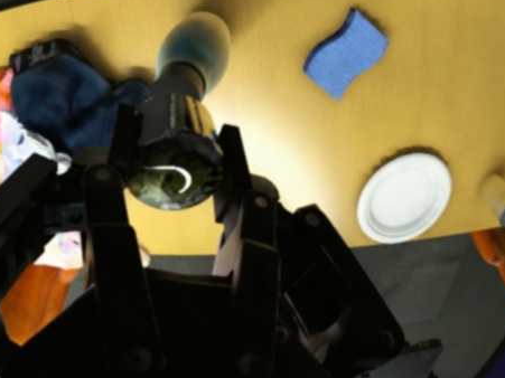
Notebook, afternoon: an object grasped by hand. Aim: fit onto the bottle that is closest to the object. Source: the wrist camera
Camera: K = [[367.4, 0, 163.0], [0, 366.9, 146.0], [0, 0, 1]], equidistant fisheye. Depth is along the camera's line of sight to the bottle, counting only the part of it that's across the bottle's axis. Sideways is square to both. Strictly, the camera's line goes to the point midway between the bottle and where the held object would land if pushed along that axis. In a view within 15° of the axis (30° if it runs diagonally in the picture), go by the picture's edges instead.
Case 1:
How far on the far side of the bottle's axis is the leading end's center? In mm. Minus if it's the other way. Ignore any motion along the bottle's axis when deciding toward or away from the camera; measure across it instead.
-13.5
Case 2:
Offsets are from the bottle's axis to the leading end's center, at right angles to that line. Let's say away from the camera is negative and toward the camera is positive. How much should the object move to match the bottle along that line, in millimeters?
-13.5 mm
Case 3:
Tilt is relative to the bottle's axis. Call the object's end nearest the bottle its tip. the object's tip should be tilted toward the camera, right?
no
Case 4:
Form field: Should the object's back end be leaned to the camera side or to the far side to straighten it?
The back end should be leaned 3° to the camera side.
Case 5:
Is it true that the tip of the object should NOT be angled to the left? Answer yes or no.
yes
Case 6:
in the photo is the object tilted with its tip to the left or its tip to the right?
left
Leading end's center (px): [170, 132]
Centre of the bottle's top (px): [173, 100]
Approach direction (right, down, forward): [0.18, -0.43, 0.88]
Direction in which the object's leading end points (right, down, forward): [-0.05, -0.56, 0.82]
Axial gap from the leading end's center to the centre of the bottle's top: 74.4 mm
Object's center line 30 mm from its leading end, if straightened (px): [157, 165]
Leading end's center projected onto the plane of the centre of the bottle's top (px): [189, 85]
